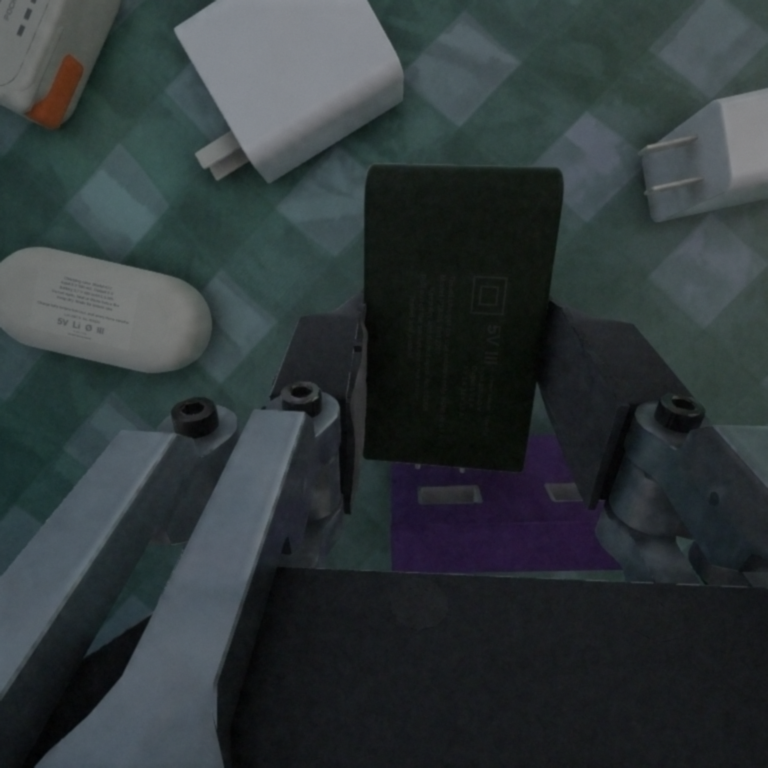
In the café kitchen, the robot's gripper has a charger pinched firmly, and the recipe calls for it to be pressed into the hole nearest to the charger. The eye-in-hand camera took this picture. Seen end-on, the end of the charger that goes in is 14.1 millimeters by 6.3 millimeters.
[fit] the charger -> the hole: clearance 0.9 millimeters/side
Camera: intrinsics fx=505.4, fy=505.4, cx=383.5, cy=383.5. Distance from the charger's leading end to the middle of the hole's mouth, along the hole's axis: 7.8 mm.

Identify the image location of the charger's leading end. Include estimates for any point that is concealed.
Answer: [439, 466]

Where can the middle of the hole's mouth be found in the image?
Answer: [449, 494]

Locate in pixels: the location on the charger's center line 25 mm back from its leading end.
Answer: [445, 386]

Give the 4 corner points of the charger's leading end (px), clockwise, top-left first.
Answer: [416, 458], [464, 462], [464, 474], [414, 469]

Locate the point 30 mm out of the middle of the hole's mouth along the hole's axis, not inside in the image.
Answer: [450, 399]

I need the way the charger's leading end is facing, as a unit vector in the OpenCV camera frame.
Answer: [-0.02, 0.93, 0.38]

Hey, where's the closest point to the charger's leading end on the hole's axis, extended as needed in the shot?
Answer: [449, 471]

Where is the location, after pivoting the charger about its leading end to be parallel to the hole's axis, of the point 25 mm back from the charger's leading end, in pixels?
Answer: [440, 386]

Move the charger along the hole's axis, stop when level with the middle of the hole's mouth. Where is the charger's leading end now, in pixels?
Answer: [439, 488]

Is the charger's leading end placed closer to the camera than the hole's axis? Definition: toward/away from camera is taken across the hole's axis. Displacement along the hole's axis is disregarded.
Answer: No

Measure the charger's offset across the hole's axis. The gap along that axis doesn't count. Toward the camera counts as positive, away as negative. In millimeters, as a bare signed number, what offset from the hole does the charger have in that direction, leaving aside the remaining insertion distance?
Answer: -3

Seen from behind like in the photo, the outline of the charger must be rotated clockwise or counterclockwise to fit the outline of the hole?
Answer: counterclockwise

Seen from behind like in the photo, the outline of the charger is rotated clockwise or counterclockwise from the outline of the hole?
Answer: clockwise

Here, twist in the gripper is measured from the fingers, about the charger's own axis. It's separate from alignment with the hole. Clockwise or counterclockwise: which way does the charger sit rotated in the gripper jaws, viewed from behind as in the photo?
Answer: Clockwise

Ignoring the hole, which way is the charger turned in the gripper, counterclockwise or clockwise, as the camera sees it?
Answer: It's turned clockwise in the gripper.

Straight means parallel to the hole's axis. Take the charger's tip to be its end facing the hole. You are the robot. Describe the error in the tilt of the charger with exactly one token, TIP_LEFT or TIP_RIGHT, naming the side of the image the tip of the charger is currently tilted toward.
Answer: TIP_LEFT

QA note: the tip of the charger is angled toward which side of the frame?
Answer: Left
